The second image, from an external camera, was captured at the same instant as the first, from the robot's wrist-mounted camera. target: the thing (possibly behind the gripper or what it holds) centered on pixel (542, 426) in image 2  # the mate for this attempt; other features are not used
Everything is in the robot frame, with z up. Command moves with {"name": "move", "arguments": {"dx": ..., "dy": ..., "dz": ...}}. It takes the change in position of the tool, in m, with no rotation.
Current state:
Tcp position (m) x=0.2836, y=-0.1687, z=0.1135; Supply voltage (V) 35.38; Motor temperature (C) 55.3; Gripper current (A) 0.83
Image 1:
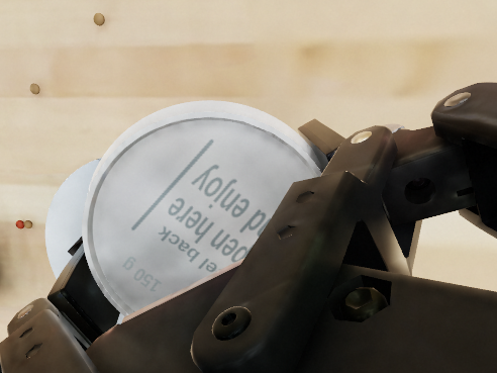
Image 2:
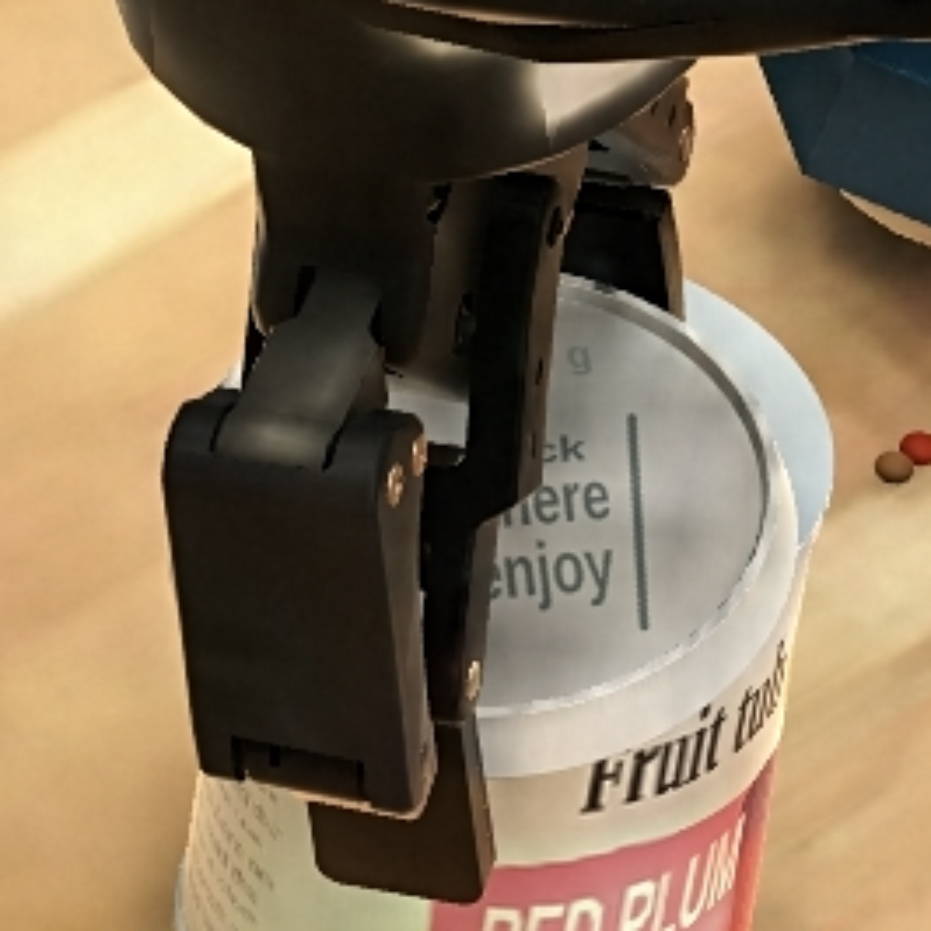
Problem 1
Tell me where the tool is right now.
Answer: x=0.2836, y=-0.1687, z=0.1135

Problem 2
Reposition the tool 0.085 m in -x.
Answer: {"name": "move", "arguments": {"dx": -0.0850, "dy": 0.0000, "dz": 0.0000}}
